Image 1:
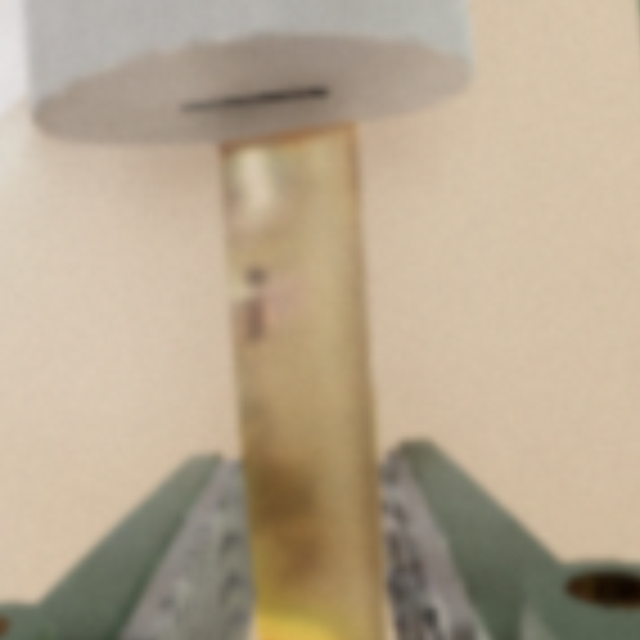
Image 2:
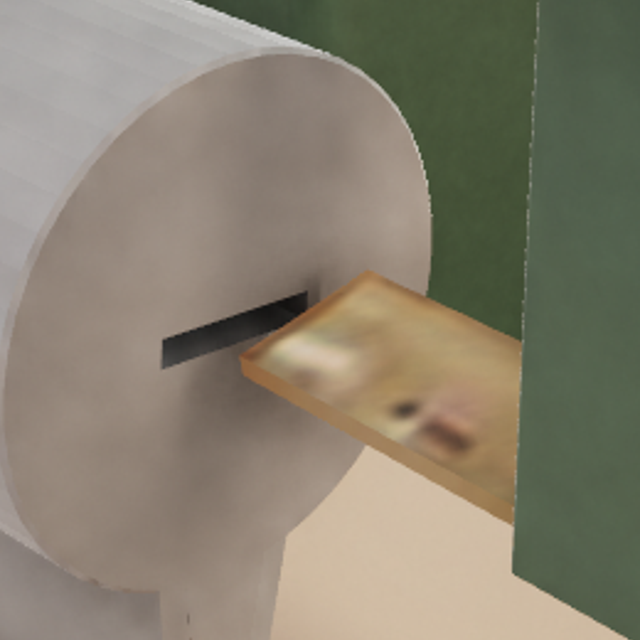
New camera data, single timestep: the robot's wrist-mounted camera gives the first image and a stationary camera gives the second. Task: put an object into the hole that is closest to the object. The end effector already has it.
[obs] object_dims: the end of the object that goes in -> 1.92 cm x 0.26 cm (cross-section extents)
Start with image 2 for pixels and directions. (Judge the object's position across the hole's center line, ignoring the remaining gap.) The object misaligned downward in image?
No

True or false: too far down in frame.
False

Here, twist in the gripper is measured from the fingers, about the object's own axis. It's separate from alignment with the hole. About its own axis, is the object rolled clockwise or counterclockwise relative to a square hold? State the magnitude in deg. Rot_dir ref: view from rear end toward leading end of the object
counterclockwise, 13.0°

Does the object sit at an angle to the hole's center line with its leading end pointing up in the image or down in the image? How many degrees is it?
up, 0.9°

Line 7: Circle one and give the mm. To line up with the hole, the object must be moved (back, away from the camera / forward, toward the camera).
Forward, toward the camera, 2.6 mm

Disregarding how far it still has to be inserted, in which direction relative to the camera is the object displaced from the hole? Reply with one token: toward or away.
away

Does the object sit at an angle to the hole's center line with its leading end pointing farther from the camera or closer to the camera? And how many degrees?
farther, 0.9°

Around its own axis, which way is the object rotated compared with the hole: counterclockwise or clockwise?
counterclockwise
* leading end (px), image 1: (288, 129)
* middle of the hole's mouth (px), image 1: (253, 99)
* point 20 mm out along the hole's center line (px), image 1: (266, 234)
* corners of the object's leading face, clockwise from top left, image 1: (218, 137), (355, 120), (359, 123), (224, 139)
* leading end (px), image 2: (303, 320)
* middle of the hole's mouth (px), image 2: (236, 329)
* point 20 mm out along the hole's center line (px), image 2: (374, 397)
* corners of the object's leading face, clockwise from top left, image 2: (233, 352), (367, 269), (370, 289), (236, 372)
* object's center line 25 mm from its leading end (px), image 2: (479, 408)
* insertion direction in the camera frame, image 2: [-0.76, -0.34, 0.55]
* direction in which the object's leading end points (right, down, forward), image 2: [-0.74, -0.35, 0.57]
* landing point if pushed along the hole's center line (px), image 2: (267, 302)
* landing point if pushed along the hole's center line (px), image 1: (284, 92)

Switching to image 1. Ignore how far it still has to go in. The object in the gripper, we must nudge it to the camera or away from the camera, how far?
Away from the camera, 2.0 mm.

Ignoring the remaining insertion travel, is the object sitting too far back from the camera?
No.
